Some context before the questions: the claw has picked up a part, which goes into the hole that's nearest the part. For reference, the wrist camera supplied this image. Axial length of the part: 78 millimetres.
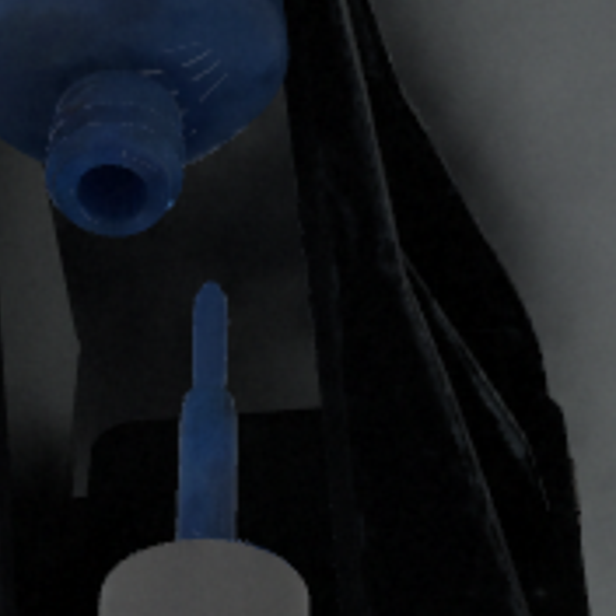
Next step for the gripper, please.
Tilt the part's rear end 4° nearer to the camera, pivoting on its leading end. Shift the part 9 mm to the left and 5 mm nearer to the camera. Then guide it straight in.

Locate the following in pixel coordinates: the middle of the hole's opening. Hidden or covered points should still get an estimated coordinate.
(112, 193)

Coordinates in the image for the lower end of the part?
(211, 287)

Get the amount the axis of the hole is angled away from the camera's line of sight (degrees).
40

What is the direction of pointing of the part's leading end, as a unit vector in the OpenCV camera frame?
[0.00, -0.77, 0.63]

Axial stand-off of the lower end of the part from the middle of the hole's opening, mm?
6 mm
